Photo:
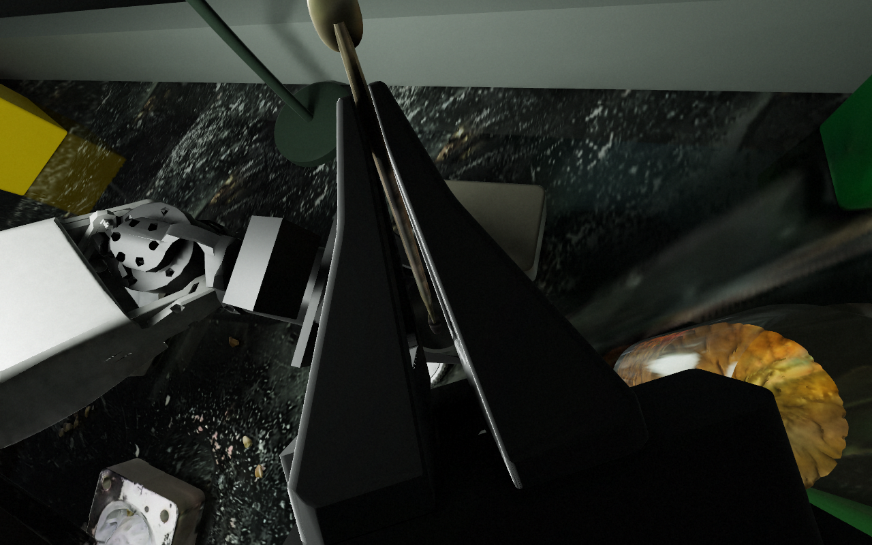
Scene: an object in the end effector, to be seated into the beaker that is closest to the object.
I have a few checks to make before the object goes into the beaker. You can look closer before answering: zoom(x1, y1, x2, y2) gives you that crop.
zoom(320, 220, 530, 430)
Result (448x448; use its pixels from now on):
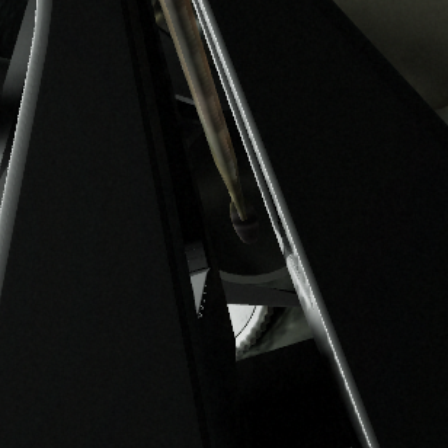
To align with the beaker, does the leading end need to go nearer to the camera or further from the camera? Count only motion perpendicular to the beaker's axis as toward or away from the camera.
Further
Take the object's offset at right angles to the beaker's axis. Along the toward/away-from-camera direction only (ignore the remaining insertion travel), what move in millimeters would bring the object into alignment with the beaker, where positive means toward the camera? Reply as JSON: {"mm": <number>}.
{"mm": -5.7}
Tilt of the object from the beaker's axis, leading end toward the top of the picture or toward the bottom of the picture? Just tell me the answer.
Down
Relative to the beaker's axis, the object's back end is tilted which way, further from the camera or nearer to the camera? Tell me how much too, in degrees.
1 deg nearer
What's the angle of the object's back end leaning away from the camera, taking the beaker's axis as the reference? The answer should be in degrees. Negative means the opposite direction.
-1
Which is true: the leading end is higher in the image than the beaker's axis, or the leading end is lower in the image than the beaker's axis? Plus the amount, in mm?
12.0 mm lower
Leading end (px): [252, 244]
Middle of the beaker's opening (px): [249, 192]
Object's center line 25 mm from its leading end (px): [238, 200]
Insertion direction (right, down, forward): [0.29, 0.23, 0.93]
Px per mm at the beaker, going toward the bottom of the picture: 3.9
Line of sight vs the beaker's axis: 18 deg
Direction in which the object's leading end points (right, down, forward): [0.13, 0.53, 0.84]
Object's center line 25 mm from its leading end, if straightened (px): [220, 235]
